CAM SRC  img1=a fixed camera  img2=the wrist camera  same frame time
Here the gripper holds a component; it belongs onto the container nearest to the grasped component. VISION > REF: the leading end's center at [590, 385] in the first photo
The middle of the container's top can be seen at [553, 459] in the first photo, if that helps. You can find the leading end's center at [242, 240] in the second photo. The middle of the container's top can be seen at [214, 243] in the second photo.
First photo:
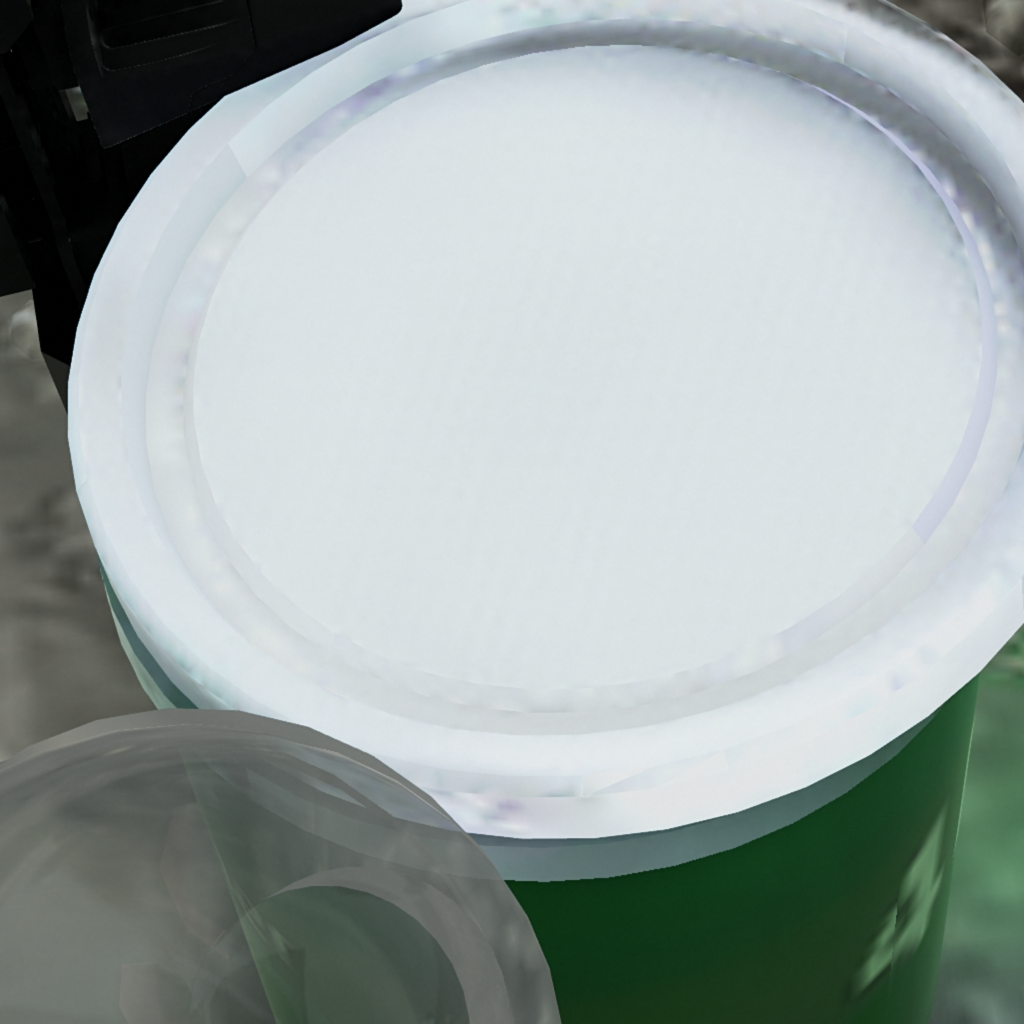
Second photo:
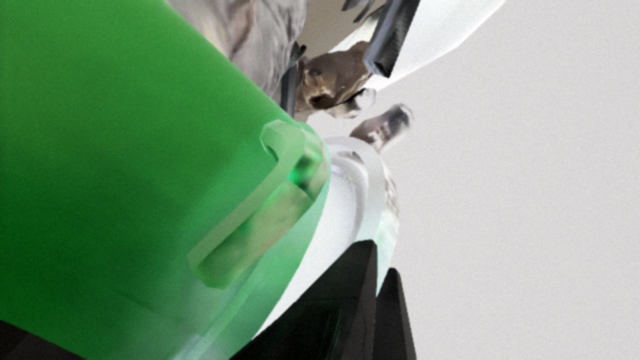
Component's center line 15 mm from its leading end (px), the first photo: [581, 343]
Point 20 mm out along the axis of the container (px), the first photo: [547, 398]
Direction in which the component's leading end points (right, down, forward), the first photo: [0.14, 0.56, 0.82]
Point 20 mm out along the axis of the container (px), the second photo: [238, 258]
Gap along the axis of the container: 14 mm
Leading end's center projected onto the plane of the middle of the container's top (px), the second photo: [226, 228]
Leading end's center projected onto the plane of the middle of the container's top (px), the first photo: [594, 429]

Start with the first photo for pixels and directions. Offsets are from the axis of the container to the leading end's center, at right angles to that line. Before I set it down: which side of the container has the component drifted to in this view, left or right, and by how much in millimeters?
Right, 9 millimeters

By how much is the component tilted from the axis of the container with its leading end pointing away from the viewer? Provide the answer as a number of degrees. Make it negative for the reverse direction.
4

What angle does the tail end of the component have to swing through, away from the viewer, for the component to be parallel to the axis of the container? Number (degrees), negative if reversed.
4

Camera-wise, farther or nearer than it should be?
Farther

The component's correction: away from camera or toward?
Toward the camera.

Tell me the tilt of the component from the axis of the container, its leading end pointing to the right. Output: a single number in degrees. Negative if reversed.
4

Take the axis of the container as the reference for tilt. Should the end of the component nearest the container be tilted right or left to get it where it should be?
left

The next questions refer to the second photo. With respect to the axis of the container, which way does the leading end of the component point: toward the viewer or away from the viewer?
Toward
